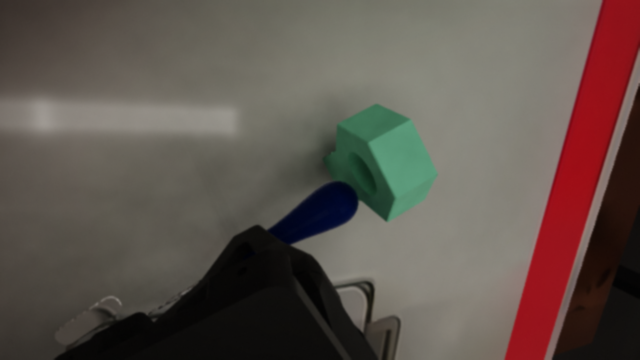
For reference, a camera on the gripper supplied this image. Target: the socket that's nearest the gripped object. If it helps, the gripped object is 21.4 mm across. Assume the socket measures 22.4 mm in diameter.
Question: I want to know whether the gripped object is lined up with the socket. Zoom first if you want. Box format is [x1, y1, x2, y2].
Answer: [180, 90, 380, 290]
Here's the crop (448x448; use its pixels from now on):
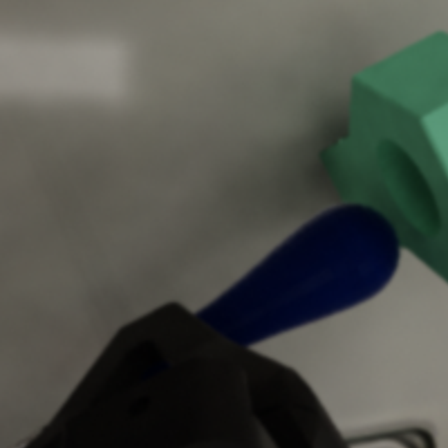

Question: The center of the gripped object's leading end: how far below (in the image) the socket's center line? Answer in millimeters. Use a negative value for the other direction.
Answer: +5.4

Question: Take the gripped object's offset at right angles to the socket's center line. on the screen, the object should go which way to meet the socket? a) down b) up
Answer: b

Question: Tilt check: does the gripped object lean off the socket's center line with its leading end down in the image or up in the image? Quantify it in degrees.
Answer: 1° up

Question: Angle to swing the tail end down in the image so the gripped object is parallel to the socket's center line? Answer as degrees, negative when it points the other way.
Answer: -1

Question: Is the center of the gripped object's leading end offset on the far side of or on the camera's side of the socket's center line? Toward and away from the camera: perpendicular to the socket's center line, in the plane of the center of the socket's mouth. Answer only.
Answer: far side

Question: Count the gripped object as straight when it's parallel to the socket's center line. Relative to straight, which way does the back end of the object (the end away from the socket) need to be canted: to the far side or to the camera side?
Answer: Camera side
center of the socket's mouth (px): [407, 188]
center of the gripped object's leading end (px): [392, 226]
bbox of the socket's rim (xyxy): [376, 138, 440, 236]
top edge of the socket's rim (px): [379, 140]
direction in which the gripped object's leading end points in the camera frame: [0.86, -0.51, 0.03]
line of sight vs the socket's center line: 70°
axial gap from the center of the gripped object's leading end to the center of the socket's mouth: 3.3 mm
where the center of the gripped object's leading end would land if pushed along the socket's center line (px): [405, 219]
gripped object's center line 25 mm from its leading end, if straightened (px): [292, 284]
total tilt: 13°
